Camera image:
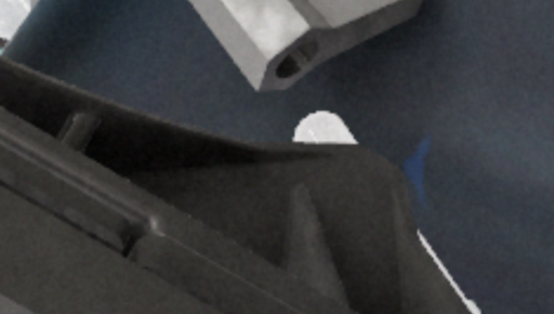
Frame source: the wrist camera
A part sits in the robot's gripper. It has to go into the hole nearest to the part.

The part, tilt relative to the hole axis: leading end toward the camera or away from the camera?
Away
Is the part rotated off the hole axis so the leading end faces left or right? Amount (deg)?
Right, 3 deg
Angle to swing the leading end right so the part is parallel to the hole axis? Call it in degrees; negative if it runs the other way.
-3
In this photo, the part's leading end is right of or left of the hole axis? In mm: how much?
Left, 6.8 mm
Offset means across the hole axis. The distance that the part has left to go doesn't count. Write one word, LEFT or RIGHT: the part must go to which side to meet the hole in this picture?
RIGHT
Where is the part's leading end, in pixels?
[309, 121]
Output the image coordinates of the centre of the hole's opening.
[297, 60]
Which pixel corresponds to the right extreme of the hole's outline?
[318, 42]
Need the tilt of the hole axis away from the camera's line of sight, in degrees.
68 deg
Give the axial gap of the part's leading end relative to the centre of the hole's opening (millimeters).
13.7 mm
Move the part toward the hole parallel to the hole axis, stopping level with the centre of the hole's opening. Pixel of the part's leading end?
[275, 77]
